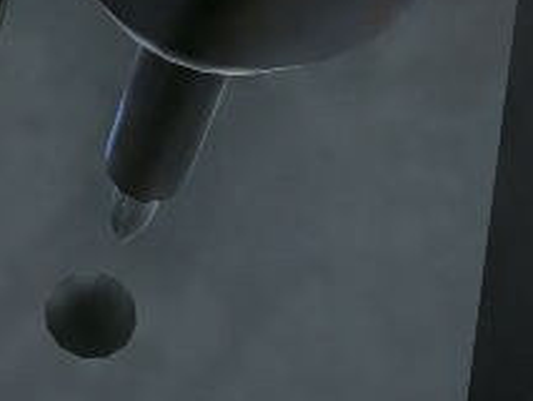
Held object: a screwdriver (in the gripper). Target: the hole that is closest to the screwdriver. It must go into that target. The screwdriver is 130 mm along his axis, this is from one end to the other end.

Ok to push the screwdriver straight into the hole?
Yes. It's lined up and straight, so slide it straight in.
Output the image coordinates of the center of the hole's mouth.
(90, 314)
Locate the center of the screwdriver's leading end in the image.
(122, 236)
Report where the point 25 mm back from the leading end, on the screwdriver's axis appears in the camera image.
(195, 29)
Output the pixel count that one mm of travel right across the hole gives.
15.5
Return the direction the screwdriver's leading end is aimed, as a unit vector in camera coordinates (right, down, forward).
[-0.21, 0.56, 0.80]
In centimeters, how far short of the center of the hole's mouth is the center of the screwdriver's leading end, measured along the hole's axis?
1.2 cm
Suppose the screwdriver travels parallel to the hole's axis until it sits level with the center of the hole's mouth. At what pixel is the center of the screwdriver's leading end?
(92, 313)
